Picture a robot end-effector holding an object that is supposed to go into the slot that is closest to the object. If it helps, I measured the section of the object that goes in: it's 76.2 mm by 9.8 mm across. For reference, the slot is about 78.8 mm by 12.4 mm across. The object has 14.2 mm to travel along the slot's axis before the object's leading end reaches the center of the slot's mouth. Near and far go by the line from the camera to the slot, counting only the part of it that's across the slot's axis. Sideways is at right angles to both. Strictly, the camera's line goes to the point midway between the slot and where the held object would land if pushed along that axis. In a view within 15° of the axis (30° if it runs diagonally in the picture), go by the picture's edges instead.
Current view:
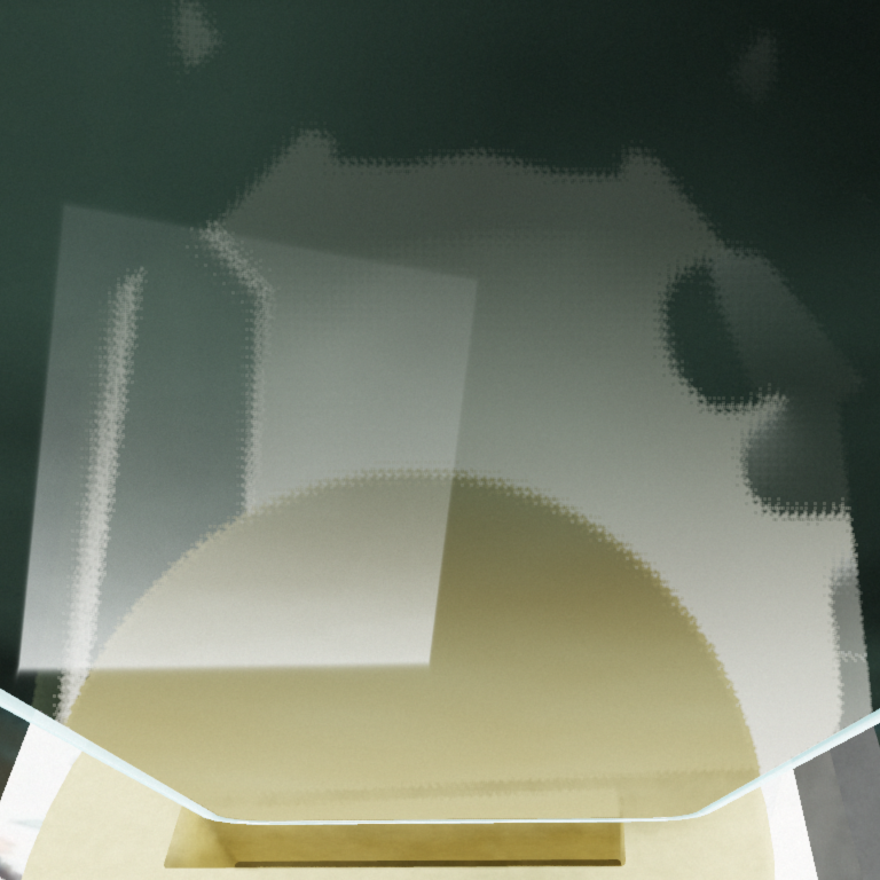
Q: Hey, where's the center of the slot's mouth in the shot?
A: [396, 829]

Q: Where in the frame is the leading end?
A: [463, 790]

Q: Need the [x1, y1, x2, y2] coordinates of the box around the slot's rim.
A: [162, 792, 625, 868]

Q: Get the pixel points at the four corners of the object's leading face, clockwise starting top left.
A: [253, 759], [665, 758], [670, 821], [244, 825]

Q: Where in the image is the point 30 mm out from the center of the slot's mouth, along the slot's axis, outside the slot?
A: [361, 749]

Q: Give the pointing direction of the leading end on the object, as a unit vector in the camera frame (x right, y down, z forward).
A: [-0.09, 0.50, 0.86]

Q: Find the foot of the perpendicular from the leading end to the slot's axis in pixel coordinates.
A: [381, 794]

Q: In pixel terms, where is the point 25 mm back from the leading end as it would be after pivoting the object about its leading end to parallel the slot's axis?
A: [442, 714]

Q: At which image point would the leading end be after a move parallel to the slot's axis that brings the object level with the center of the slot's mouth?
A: [472, 826]

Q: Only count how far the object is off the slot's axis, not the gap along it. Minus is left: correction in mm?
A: -12.3 mm

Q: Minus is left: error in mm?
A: 12.3 mm

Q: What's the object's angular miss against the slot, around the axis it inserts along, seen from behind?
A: 2.2 degrees counterclockwise

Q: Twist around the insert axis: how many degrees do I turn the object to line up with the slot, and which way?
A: 2.2°, clockwise

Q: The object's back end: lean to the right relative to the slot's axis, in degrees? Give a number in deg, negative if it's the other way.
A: 1.4

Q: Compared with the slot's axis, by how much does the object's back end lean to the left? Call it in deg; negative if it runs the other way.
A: -1.4

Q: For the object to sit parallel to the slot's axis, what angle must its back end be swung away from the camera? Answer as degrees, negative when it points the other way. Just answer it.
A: 17.4

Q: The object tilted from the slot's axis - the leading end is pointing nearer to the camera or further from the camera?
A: further
